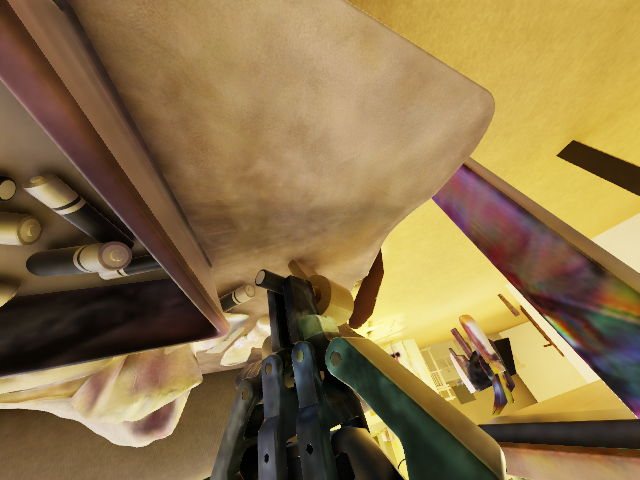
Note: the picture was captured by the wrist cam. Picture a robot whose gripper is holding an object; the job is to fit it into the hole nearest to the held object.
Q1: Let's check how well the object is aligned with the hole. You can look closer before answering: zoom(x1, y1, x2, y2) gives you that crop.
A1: zoom(250, 250, 350, 350)
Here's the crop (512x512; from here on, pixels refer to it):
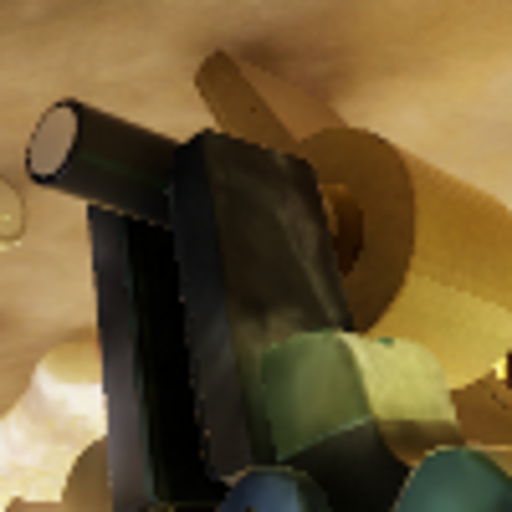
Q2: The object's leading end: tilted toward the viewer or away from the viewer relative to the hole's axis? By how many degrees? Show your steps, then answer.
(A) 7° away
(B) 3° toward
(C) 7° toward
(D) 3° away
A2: If it were straight, the object would be seen about 41° from end-on
It's seen about 44° from end-on
Its tail end leans 44 - 41 = 3° away from the viewer, so its leading end points toward the viewer
=> B
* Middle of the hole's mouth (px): [322, 236]
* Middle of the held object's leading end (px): [314, 235]
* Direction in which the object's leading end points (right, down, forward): [0.63, 0.42, 0.66]
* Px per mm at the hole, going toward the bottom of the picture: 7.4
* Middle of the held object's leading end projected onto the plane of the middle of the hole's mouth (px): [320, 237]
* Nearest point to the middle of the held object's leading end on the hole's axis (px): [316, 233]
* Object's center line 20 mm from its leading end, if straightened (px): [216, 198]
